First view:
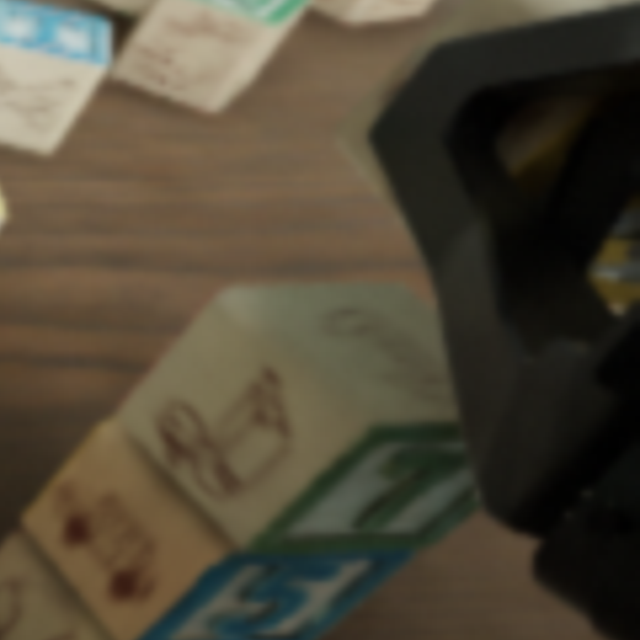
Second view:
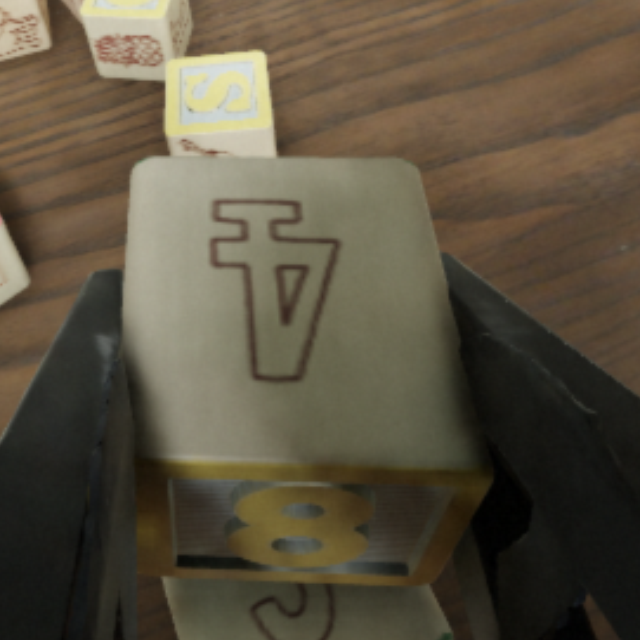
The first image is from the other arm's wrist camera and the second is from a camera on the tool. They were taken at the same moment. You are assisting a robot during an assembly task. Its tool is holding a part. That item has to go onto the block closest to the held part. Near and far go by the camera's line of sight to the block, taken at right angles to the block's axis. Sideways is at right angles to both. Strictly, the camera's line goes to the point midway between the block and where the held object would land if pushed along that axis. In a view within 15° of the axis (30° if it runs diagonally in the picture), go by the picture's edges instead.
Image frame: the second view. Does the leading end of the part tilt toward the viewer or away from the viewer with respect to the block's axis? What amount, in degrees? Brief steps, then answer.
If it were straight, the part would be seen about 22° from end-on
It's seen about 22° from end-on
Its tail end leans 22 - 22 = 0°
Answer: 0°

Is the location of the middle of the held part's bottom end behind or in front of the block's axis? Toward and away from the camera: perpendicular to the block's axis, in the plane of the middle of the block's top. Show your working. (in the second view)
The second view: leading end at [270, 426], block at [277, 540]
The first view: leading end at [484, 223], block at [393, 347]
Let g be the gap along the axis, d the offset away from the second view's camera, and s the offset to the right in the second view
s ≈ 1.7 mm
In the second view it looks 10.6 mm out along the axis: 0.28 g + 0.96 d - 0.02 s = 10.6
In the first view it looks 19.7 mm out along the axis: 0.88 g + 0.33 d + 0.35 s = 19.7
Solving: g = 19.7 mm, d = 5.3 mm
Answer: behind

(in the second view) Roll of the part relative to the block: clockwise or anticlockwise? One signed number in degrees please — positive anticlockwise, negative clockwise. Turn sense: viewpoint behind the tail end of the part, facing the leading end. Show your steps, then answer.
Across its leading end, its midline runs from [140, 423] to [402, 430]
Matched to the block, that would run from [146, 470] to [387, 385]
So it's rolled about 20° clockwise
Answer: -20

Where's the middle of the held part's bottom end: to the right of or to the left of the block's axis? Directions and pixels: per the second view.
right

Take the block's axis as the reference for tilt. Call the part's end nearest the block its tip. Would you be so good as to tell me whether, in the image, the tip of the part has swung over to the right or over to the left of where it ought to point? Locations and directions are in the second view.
It has swung 7° over to the left.

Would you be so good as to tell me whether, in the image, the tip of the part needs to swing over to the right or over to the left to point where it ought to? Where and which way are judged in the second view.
It needs to swing 7° over to the right.
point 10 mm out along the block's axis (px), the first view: [443, 297]
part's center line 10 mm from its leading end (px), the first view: [551, 167]
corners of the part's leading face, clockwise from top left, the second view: [146, 301], [380, 305], [431, 589], [134, 578]
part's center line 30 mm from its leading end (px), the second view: [286, 287]
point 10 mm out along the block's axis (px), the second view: [271, 511]
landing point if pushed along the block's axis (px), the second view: [282, 491]
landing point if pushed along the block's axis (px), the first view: [384, 325]
